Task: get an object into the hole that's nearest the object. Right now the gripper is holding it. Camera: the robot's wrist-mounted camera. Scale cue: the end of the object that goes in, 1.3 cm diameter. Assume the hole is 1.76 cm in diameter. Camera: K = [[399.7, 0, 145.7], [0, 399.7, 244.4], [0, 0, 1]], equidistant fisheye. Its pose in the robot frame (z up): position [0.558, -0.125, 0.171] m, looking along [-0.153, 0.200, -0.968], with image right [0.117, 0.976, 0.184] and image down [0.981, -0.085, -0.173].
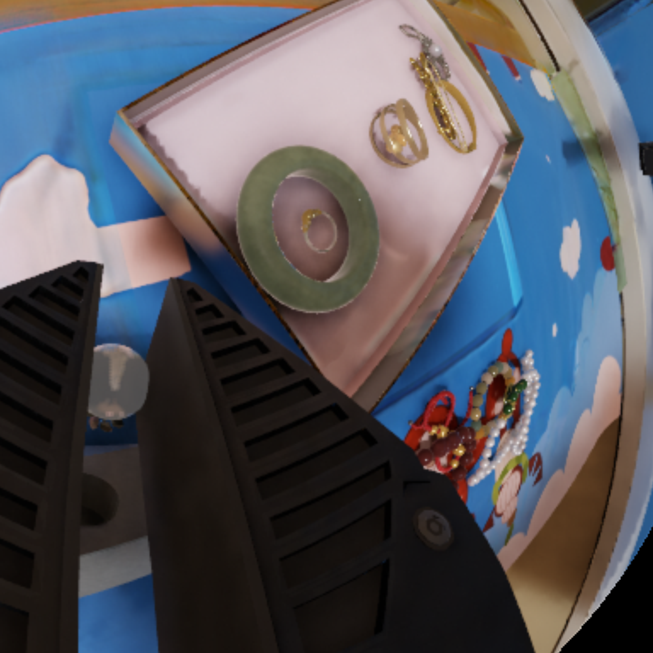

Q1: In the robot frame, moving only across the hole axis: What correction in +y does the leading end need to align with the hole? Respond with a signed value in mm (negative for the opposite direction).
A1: 0
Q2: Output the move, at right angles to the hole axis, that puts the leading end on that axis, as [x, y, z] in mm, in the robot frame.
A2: [-0.3, -0.4, -0.3]
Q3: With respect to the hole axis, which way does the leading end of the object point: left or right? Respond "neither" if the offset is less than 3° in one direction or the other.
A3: neither
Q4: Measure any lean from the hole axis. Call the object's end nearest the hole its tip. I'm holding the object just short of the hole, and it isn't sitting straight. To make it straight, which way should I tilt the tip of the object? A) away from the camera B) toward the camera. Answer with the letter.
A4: B
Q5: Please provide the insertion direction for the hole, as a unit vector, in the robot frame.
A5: [0.88, -0.27, -0.39]
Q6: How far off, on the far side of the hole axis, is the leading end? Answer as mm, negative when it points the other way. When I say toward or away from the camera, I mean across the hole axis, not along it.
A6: 0
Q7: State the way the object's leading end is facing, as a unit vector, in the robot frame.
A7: [0.73, -0.16, -0.67]
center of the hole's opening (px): (82, 497)
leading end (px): (102, 426)
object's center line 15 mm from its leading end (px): (112, 381)
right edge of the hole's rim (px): (119, 506)
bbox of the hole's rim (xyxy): [45, 472, 119, 526]
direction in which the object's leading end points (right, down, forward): [-0.19, 0.84, 0.50]
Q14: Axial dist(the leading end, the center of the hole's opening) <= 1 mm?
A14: no
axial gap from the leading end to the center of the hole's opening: 23 mm
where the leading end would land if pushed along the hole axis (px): (84, 499)
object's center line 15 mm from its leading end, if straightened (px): (117, 364)
